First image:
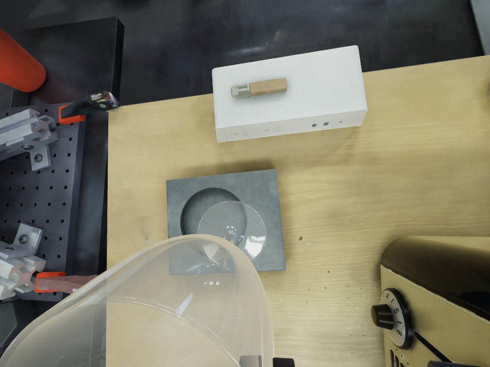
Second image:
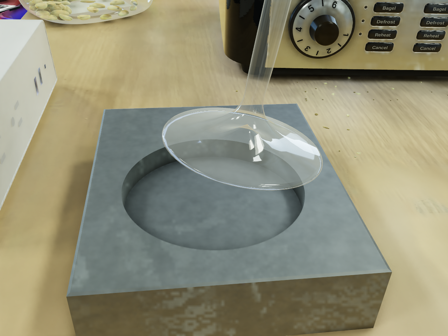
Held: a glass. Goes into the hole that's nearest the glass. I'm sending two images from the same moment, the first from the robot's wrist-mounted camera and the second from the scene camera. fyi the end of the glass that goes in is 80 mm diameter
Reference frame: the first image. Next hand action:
Swing the glass's rear end 3 degrees to the left and 9 degrees toward the top of the picture, pivoting on its leading end. Move the glass 24.6 mm to the left and 14.8 mm toward the top of the picture. Then push it straight in.
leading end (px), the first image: [231, 235]
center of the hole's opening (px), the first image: [212, 221]
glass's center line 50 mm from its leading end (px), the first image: [224, 249]
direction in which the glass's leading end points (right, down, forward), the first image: [0.08, -0.04, 1.00]
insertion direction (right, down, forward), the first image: [0.14, 0.12, 0.98]
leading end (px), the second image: [242, 145]
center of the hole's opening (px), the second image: [213, 185]
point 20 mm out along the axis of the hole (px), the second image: [214, 148]
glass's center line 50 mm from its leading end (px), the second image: [265, 46]
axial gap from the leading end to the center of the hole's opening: 6.5 mm
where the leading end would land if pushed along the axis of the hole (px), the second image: [241, 156]
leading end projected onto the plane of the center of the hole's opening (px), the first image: [232, 234]

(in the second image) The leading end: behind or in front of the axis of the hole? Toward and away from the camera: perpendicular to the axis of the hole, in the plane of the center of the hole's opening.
behind

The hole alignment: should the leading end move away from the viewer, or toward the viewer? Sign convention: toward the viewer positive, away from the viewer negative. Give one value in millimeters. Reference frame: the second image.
25.6

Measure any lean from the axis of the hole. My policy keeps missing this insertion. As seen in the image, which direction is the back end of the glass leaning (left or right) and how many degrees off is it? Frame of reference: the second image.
Right, 9 degrees

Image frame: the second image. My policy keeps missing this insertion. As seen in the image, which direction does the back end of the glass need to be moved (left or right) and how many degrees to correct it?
Left, 9 degrees
